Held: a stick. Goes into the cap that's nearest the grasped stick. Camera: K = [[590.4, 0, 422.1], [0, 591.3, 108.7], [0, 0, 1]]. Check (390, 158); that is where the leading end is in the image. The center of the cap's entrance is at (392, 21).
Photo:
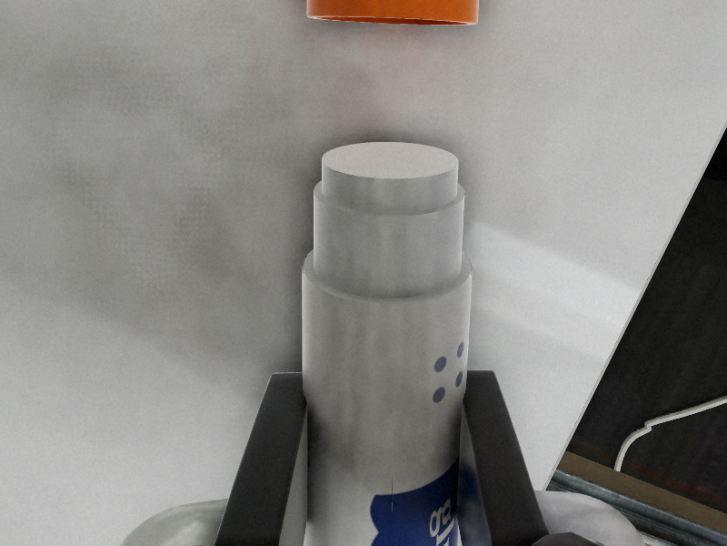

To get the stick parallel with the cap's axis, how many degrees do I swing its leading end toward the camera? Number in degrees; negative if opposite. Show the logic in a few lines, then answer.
If it were straight, the stick would be seen about 101° from end-on
It's seen about 105° from end-on
Its back end leans 105 - 101 = 4° away from the camera, so its leading end points toward the camera
So: -4

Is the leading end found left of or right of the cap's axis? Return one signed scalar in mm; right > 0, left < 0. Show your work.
Leading end at (390, 158), cap at (392, 21)
Gap along the axis ≈ 21.3 mm
Pushed straight in, it lands at (395, 19)
Its miss has a component of 2.1 px right
Scale that way ≈ 6.41 px/mm
Offset = 2.1 / 6.41 = 0.3 mm
So: +0.3

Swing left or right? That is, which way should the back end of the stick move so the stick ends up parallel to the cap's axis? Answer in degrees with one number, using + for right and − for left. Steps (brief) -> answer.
Leading end at (390, 158)
50 mm back along its center line: (383, 441)
If it were straight, that would be at (380, 457)
The difference has a component of 2.2 px right
At about 5.97 px/mm, that's 2.2 / 5.97 = 0.4 mm
Its back end leans asin(0.4 / 50) = 0° that way
So: 0

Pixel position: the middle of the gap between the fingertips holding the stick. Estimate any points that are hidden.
(383, 421)

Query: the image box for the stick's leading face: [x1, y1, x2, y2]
[321, 141, 458, 178]

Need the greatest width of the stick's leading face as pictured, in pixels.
137

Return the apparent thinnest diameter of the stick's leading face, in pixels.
37

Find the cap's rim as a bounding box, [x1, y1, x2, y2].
[316, 16, 468, 24]

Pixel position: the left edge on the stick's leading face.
(322, 156)

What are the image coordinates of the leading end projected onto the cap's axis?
(388, 151)
